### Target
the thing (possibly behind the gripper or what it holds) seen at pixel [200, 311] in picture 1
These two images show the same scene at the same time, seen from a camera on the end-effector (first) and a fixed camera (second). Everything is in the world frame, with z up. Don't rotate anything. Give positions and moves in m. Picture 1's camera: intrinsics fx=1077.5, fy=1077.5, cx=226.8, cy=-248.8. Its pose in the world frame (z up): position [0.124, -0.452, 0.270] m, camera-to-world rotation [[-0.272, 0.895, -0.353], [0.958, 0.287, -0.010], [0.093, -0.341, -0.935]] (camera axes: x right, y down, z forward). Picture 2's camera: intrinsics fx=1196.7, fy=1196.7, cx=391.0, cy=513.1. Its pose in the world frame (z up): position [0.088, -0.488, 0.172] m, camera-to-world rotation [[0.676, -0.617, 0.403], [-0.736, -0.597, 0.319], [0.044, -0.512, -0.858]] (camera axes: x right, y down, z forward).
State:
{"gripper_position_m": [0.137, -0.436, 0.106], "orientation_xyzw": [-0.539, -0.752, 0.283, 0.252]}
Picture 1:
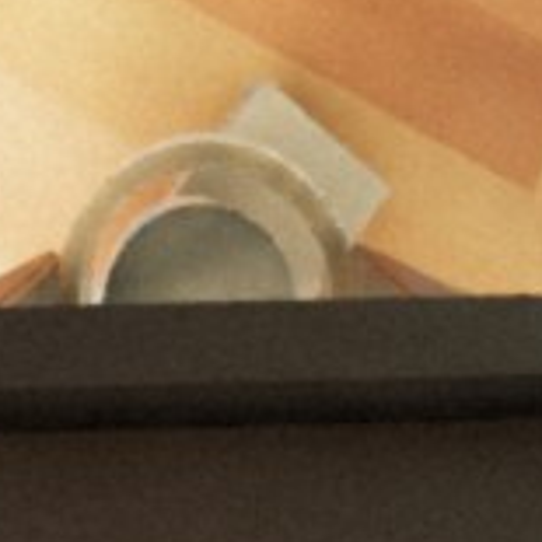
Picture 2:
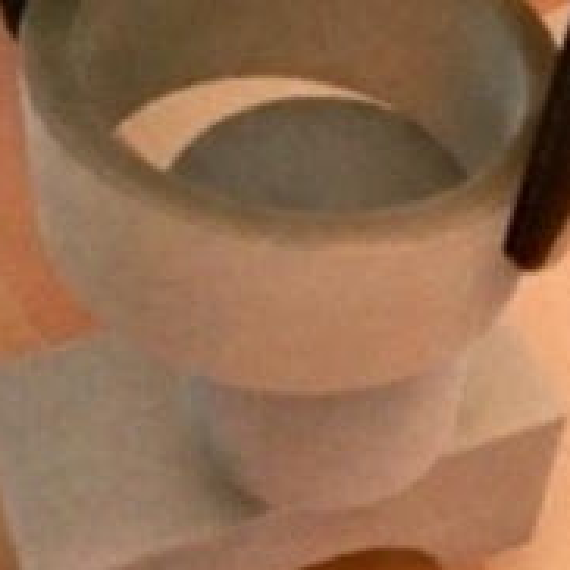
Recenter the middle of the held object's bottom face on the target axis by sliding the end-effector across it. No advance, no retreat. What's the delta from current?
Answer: [0.004, 0.001, 0.000]
